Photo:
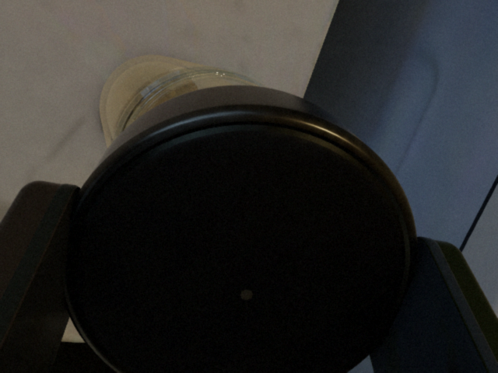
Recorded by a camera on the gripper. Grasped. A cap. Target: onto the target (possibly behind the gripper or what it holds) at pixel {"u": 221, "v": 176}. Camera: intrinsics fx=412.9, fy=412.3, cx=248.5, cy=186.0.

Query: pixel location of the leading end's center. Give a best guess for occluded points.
(238, 233)
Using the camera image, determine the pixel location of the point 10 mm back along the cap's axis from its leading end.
(243, 267)
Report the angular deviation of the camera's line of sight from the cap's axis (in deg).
30°
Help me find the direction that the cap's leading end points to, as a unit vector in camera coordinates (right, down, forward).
[-0.10, -0.40, 0.91]
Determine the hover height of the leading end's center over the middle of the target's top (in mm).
28 mm
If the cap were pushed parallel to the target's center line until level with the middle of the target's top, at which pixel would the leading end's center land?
(195, 179)
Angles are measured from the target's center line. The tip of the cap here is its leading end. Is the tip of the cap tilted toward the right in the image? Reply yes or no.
yes
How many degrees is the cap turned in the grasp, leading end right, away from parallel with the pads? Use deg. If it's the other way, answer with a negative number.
0
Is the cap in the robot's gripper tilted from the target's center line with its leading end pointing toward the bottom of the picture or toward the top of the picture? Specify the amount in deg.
Up, 3°
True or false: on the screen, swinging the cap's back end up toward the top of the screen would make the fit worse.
False
